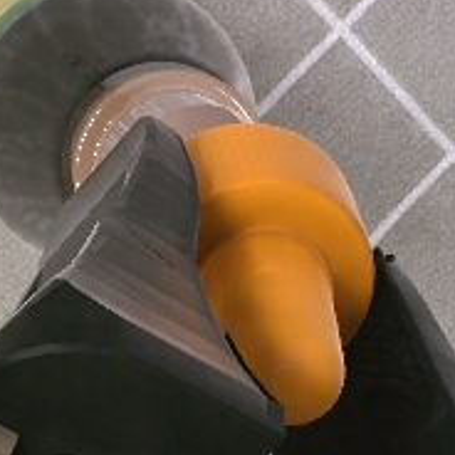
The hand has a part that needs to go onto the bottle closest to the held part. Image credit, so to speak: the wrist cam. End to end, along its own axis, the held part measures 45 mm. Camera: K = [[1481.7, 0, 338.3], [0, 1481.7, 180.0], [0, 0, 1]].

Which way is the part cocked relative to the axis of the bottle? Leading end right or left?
Right

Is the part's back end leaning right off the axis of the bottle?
No

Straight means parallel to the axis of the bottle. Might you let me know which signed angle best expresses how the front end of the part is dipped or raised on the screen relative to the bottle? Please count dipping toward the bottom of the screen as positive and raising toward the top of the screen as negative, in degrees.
-12°

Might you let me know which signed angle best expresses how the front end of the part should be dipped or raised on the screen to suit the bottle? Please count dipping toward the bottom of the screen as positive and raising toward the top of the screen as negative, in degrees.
+12°

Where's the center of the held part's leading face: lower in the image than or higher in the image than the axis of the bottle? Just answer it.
Lower

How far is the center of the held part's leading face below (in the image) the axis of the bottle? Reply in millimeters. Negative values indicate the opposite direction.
+2.4
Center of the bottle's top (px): (178, 173)
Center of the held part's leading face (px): (240, 229)
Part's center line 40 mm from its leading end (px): (293, 376)
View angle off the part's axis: 26 deg
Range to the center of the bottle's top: 23.2 cm
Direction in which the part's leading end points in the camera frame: [-0.21, -0.38, 0.90]
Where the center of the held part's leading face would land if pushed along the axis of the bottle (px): (185, 187)
